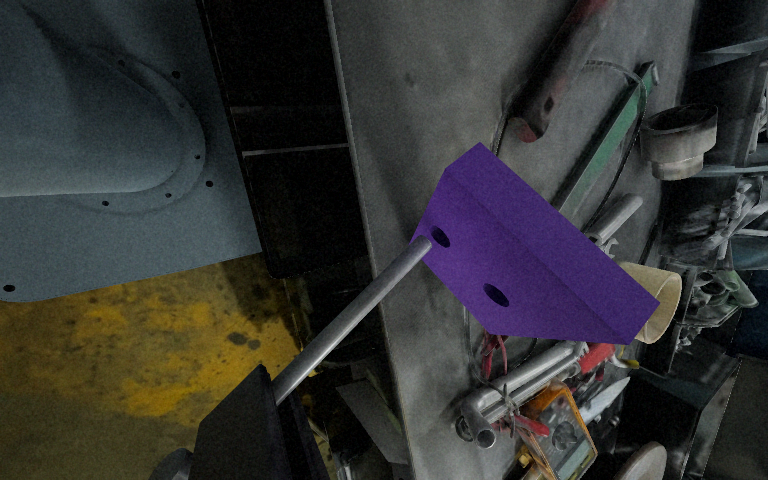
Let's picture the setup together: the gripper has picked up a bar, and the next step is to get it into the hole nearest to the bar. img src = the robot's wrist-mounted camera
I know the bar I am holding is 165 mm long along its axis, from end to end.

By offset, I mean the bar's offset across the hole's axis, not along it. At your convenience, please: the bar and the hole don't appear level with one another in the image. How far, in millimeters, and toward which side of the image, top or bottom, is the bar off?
Toward the top, 3 mm
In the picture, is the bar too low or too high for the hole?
It's too high in the picture.
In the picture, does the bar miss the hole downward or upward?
It misses upward in the picture.
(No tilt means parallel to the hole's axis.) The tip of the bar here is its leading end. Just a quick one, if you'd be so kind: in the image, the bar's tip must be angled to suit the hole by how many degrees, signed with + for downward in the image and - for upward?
+4.6°
